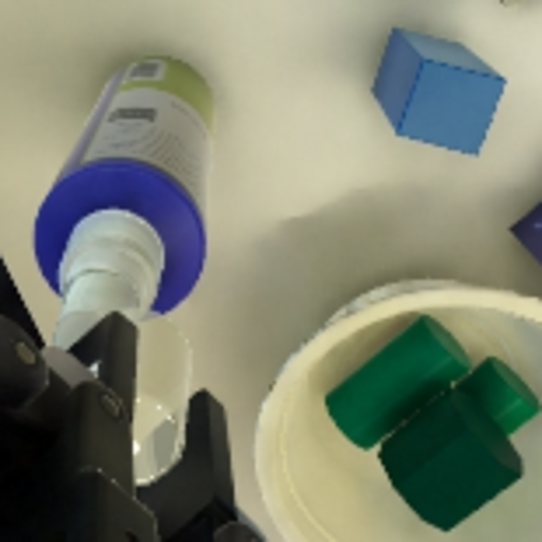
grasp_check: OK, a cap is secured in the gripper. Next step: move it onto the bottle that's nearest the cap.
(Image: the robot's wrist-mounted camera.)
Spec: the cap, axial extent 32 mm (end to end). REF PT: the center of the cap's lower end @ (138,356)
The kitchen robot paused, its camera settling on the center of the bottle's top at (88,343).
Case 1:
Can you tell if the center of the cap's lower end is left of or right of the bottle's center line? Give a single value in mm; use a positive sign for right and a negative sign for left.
12.0

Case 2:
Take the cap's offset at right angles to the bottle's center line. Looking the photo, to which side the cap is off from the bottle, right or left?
Right

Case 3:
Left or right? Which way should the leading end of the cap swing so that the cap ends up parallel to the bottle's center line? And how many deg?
1.5 degrees right
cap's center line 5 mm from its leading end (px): (137,368)
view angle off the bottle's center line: 33.5 degrees
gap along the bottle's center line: 2.0 mm
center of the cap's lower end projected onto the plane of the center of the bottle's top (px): (139,351)
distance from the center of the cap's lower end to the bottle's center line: 12.0 mm
